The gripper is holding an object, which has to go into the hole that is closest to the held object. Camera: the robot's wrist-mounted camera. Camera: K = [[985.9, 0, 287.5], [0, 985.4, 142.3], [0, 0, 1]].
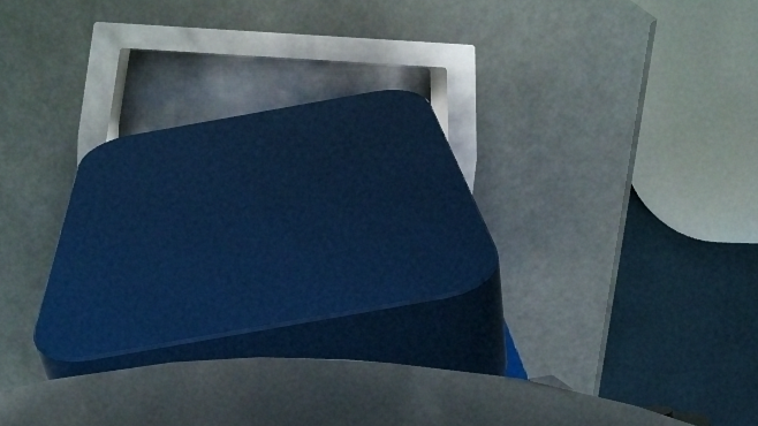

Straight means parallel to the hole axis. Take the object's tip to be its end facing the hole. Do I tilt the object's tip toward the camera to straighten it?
No.
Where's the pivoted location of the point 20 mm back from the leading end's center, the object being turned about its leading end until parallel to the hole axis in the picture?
x=281, y=283
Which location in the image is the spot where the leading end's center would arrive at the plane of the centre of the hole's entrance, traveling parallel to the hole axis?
x=277, y=225
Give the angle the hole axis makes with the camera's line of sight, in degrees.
18
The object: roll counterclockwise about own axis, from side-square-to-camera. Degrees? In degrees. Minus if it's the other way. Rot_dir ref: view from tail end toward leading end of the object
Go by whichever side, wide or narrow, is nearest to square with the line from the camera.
5
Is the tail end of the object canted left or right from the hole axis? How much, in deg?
1° right
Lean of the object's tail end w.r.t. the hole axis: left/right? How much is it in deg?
1° right
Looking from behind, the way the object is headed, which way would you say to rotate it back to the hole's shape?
Clockwise.
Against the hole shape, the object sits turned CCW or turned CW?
CCW
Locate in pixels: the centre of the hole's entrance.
x=275, y=203
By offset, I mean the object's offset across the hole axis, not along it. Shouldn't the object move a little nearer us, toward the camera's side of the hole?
Yes
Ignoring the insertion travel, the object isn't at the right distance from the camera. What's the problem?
It's too far from the camera.
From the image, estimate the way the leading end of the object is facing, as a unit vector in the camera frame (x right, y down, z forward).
[-0.06, -0.45, 0.89]
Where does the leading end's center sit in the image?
x=278, y=242
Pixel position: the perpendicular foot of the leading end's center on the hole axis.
x=276, y=220
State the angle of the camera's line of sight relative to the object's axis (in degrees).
33
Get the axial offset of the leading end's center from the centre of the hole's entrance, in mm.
10.3
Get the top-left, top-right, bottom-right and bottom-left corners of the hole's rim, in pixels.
x=107, y=46, x=459, y=68, x=429, y=346, x=100, y=331
